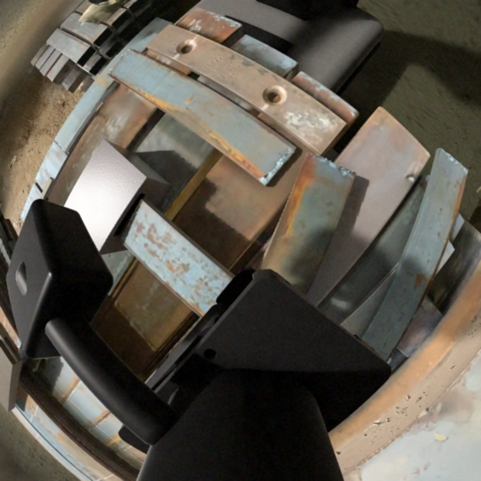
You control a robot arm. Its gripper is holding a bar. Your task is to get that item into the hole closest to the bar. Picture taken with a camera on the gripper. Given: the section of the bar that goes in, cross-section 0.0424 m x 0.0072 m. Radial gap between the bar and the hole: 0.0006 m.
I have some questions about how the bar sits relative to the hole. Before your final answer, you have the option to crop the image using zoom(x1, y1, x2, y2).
zoom(70, 150, 230, 310)
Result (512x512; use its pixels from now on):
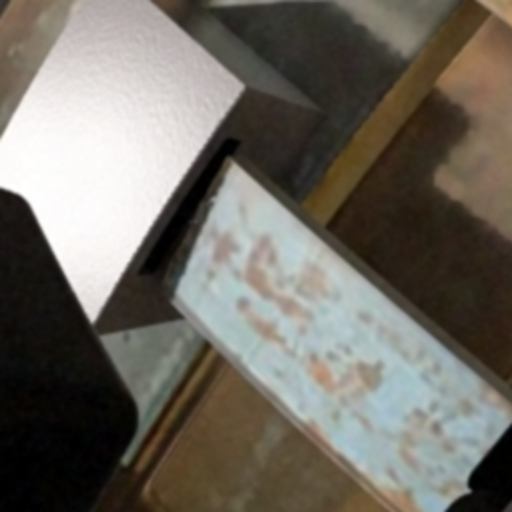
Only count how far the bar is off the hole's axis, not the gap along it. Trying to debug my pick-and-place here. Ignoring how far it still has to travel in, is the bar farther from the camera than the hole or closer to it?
Farther
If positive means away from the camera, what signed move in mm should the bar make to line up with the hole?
-4 mm
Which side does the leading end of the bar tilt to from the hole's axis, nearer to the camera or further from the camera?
further
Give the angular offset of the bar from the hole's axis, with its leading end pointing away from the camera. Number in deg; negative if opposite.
4
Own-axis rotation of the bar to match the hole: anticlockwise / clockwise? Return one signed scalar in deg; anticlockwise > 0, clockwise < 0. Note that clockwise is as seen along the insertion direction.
-9
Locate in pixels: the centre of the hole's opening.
(186, 208)
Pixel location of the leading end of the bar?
(195, 222)
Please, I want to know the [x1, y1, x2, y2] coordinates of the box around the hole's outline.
[136, 138, 241, 276]
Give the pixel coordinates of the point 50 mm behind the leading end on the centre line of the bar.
(331, 349)
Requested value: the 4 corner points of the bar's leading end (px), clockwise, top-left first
(223, 153), (240, 153), (172, 284), (155, 287)
